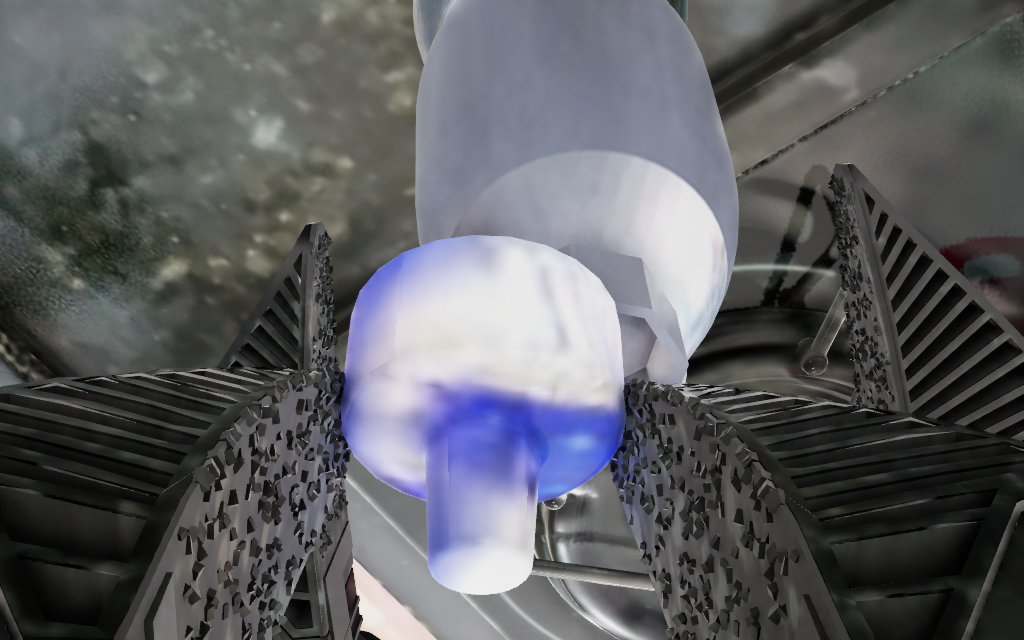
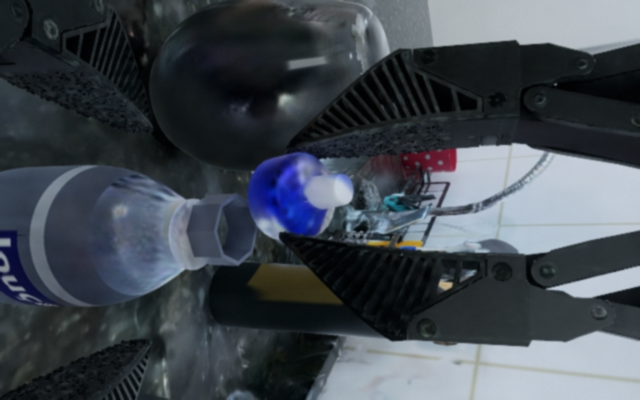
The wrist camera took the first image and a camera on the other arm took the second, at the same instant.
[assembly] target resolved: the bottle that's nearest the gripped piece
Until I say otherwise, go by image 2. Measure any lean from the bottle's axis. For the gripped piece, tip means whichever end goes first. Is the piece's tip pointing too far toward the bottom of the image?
Yes
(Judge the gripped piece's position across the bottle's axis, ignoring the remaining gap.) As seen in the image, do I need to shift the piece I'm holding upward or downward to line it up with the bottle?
downward
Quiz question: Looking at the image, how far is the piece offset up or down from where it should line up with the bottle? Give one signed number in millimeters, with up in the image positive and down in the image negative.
+10.3 mm
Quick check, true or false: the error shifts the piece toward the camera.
False
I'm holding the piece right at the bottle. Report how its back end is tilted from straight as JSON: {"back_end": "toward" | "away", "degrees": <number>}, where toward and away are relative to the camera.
{"back_end": "toward", "degrees": 15}
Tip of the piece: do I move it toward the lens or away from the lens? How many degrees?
Toward the lens, 15°
